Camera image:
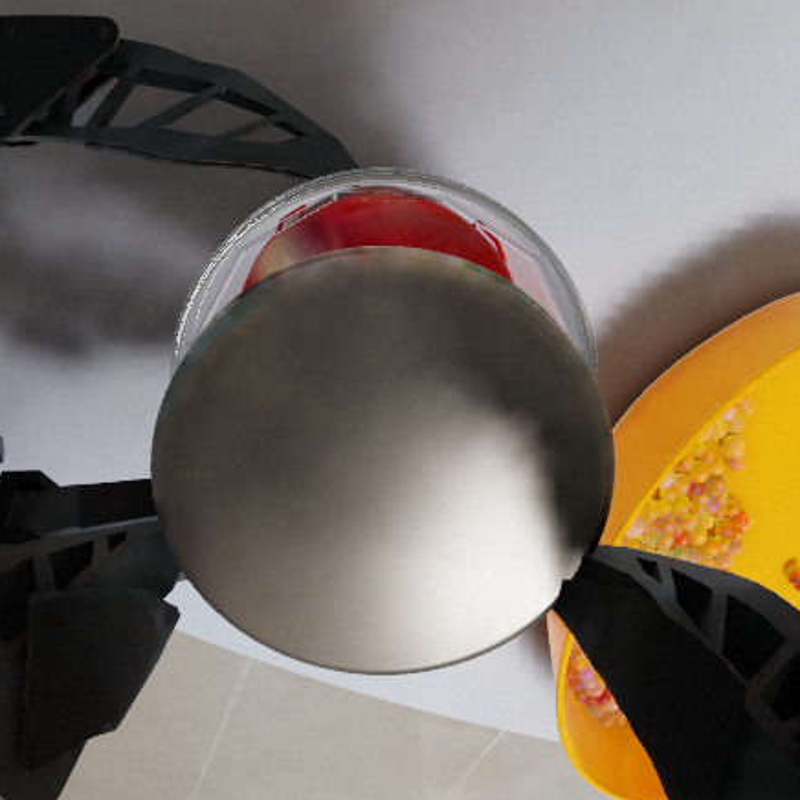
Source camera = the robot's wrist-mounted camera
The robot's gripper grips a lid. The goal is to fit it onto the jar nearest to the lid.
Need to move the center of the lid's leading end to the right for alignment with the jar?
yes
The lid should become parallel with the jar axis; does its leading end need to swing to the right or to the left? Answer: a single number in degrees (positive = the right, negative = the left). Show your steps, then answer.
Leading end at [383, 479]
10 mm back along its center line: [383, 505]
If it were straight, that would be at [384, 505]
The difference has a component of 1.4 px to the left
At about 5.83 px/mm, that's 1.4 / 5.83 = 0.2 mm
Its tail end leans asin(0.2 / 10) = 1° that way, so its leading end points to the right
=> -1
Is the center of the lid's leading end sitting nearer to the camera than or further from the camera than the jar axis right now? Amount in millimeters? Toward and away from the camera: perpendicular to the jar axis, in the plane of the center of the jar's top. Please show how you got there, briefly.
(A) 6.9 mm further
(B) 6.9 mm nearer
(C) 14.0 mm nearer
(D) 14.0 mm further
Leading end at [383, 479], jar at [386, 401]
Gap along the axis ≈ 3.7 mm
Pushed straight on, it lands at [382, 471]
Its miss has a component of 68.8 px further from the camera
Scale that way ≈ 4.92 px/mm
Offset = 68.8 / 4.92 = 14.0 mm
=> D
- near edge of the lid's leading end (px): [364, 246]
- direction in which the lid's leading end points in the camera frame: [0.03, -0.34, 0.94]
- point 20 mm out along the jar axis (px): [390, 444]
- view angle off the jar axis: 19°
